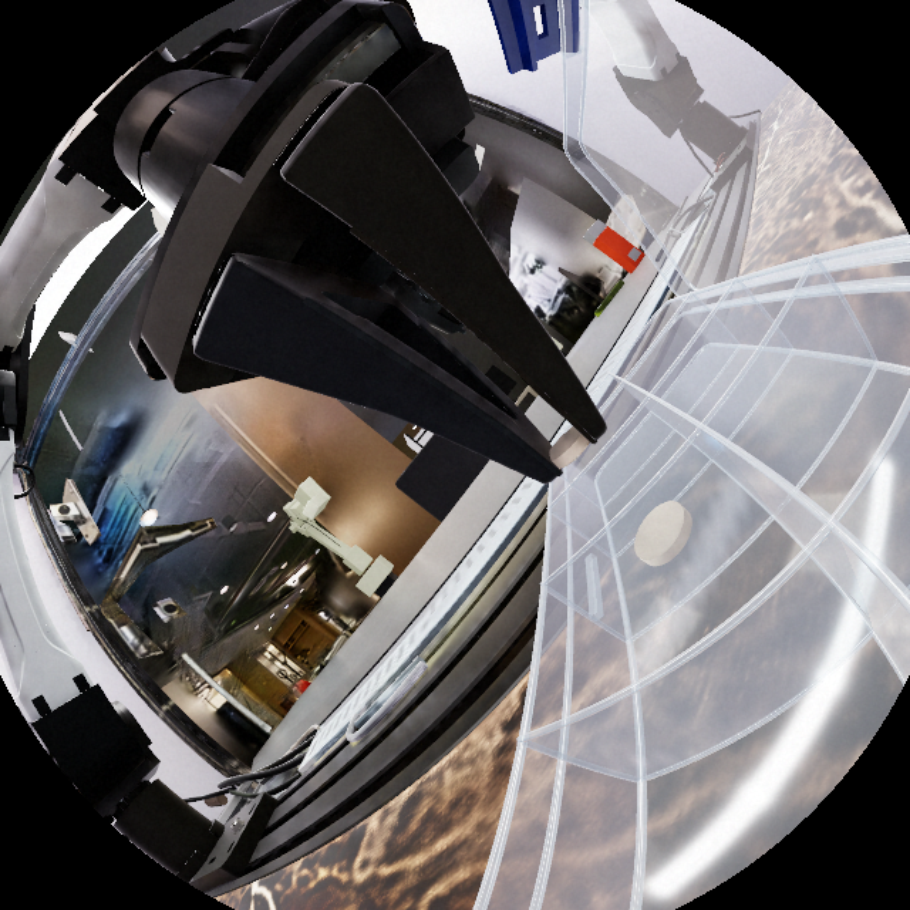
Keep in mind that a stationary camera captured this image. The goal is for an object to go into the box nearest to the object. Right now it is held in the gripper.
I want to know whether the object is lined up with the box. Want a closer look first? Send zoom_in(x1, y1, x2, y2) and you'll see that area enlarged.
zoom_in(410, 370, 670, 630)
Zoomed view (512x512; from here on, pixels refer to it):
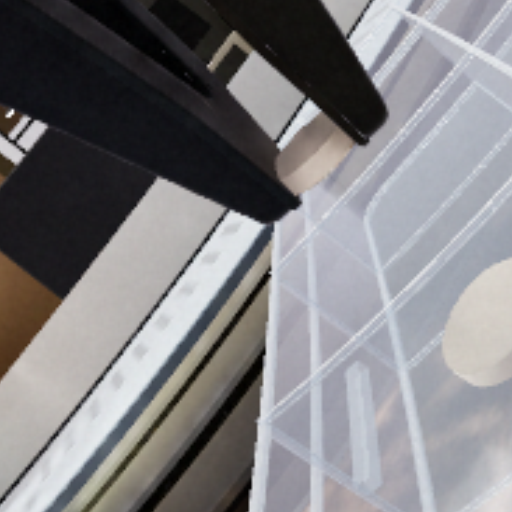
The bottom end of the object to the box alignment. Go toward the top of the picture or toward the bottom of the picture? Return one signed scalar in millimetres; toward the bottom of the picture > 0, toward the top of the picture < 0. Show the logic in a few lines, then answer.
Leading end at x=329, y=164, box at x=358, y=135
Gap along the axis ≈ 1.2 mm
Pushed straight in, it lands at x=337, y=171
Its miss has a component of 41.4 px toward the bottom of the picture
Scale that way ≈ 8.71 px/mm
Offset = 41.4 / 8.71 = 4.8 mm
=> -4.8
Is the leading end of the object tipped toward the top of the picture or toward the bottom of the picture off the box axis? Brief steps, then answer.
Leading end at x=329, y=164
10 mm back along its center line: x=267, y=102
If it were straight, that would be at x=261, y=109
The difference has a component of 8.9 px toward the top of the picture
At about 9.03 px/mm, that's 8.9 / 9.03 = 1.0 mm
Its tail end leans asin(1.0 / 10) = 6° that way, so its leading end points toward the bottom of the picture
=> Down
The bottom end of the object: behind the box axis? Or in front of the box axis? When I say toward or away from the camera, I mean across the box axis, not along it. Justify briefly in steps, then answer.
Leading end at x=329, y=164, box at x=358, y=135
Gap along the axis ≈ 1.2 mm
Pushed straight in, it lands at x=337, y=171
Its miss has a component of 6.1 px toward the viewer
Scale that way ≈ 2.19 px/mm
Offset = 6.1 / 2.19 = 2.8 mm
=> In front
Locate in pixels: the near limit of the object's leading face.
x=340, y=176
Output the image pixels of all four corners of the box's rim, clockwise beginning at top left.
x=420, y=24, x=468, y=51, x=274, y=270, x=278, y=193
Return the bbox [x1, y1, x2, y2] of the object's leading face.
[292, 125, 369, 204]
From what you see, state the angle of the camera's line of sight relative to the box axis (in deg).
76 degrees
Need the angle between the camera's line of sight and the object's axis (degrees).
74 degrees
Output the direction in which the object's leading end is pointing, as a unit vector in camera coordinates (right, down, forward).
[0.73, 0.68, 0.03]
